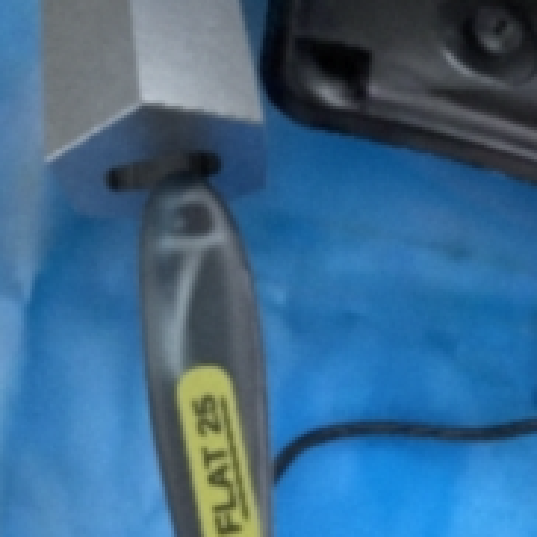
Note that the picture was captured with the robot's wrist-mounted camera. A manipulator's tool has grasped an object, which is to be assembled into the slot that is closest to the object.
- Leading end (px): [178, 173]
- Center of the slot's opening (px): [163, 172]
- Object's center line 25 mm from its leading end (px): [194, 294]
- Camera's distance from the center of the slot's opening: 14.1 cm
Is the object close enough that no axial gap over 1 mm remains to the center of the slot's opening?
Yes
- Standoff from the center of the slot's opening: 0.6 mm
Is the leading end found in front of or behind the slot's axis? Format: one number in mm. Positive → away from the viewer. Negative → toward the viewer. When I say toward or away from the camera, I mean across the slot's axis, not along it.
0.1
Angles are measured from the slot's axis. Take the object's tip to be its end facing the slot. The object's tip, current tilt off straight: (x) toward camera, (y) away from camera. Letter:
x
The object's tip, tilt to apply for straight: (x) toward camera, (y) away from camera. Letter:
y
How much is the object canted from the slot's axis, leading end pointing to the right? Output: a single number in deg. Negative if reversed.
-0.5
